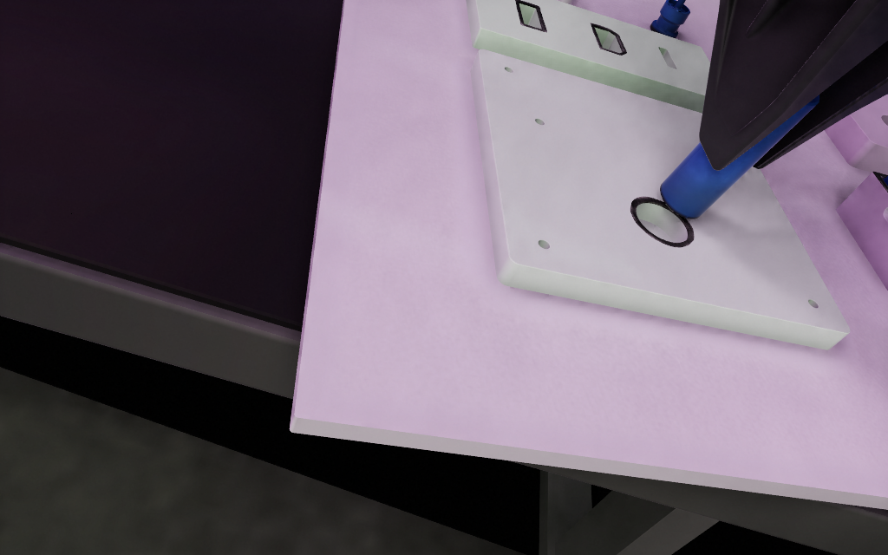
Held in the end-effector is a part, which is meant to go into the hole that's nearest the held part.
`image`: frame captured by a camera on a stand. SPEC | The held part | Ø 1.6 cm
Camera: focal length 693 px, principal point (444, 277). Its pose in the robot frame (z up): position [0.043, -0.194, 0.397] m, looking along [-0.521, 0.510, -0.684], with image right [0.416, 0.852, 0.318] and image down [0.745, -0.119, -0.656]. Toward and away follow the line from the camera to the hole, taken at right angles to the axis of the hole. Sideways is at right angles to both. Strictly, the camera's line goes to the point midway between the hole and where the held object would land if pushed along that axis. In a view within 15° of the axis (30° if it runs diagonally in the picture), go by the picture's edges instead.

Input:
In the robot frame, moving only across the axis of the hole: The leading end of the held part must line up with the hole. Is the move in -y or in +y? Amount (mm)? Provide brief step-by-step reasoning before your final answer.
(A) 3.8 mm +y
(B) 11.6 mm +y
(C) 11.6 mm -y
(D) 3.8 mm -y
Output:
Move right ≈ -0.4 mm, along [0.87, 0.49, 0.00]
Move away from the camera ≈ -13.1 mm, along [-0.49, 0.87, 0.00]
y: -0.4 × 0.49 + -13.1 × 0.87 = -11.6 mm
Final answer: C

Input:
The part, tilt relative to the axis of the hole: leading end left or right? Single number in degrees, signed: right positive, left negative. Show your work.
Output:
Leading end at (680, 200)
10 mm back along its center line: (700, 179)
If it were straight, that would be at (698, 176)
The difference has a component of 3.7 px right
At about 3.3 px/mm, that's 3.7 / 3.3 = 1.1 mm
Its rear end leans asin(1.1 / 10) = 6° that way, so its leading end points left
Final answer: -6

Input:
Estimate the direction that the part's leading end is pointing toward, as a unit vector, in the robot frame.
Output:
[-0.14, 0.02, -0.99]

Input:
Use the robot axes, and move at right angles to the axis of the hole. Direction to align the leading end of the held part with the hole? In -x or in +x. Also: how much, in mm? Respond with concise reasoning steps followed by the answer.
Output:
Move right ≈ -0.4 mm, along [0.87, 0.49, 0.00]
Move away from the camera ≈ -13.1 mm, along [-0.49, 0.87, 0.00]
x: -0.4 × 0.87 + -13.1 × -0.49 = 6.1 mm
Final answer: +x, 6.1 mm

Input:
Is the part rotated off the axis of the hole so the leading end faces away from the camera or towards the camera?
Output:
away

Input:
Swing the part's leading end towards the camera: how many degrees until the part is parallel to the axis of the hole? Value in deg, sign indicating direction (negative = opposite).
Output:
5

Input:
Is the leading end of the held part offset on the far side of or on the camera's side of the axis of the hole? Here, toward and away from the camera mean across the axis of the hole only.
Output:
far side

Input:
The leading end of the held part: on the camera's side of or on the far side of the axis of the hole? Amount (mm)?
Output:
far side, 13.1 mm

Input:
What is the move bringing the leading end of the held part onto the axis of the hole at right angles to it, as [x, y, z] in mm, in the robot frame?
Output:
[6.1, -11.6, 0.0]

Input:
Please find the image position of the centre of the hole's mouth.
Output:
(662, 221)

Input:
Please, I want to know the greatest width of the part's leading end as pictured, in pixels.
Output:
51 px

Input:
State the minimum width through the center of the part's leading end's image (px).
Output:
28 px

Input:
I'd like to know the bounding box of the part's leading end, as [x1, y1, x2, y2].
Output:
[659, 180, 701, 220]

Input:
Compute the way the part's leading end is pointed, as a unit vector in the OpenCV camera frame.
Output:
[-0.35, 0.54, 0.76]

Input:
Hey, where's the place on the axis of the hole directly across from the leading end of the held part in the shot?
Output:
(666, 216)
